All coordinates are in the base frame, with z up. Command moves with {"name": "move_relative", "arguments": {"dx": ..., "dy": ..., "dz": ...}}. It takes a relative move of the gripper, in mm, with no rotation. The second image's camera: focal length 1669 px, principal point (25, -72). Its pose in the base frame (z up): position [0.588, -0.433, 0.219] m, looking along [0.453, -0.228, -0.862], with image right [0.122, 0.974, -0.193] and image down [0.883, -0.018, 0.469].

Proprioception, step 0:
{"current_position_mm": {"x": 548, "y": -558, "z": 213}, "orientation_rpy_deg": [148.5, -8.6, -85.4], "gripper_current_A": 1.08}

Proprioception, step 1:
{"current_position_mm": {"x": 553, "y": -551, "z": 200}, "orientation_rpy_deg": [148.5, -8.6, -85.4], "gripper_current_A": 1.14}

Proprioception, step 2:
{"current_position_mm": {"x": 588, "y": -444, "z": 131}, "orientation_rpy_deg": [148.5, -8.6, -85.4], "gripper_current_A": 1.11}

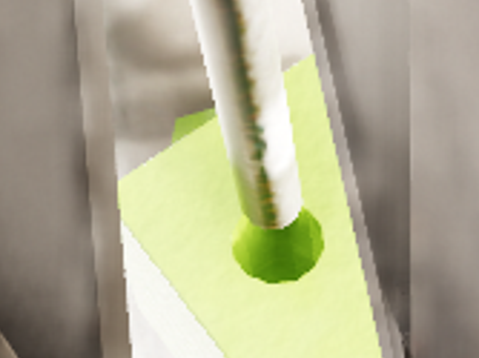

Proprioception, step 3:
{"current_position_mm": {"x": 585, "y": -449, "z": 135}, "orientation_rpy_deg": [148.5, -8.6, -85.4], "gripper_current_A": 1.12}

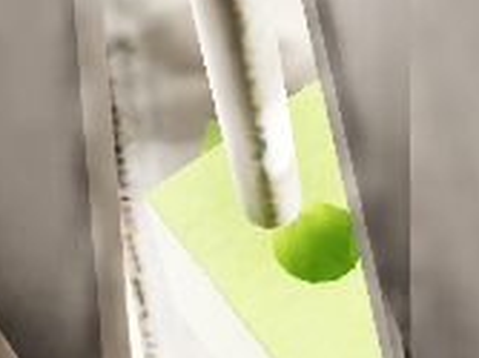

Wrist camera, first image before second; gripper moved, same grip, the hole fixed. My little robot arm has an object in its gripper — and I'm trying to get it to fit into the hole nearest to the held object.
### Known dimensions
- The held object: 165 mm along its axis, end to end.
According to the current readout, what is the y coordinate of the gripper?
-449 mm
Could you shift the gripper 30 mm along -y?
{"name": "move_relative", "arguments": {"dx": 0, "dy": -30, "dz": 0}}
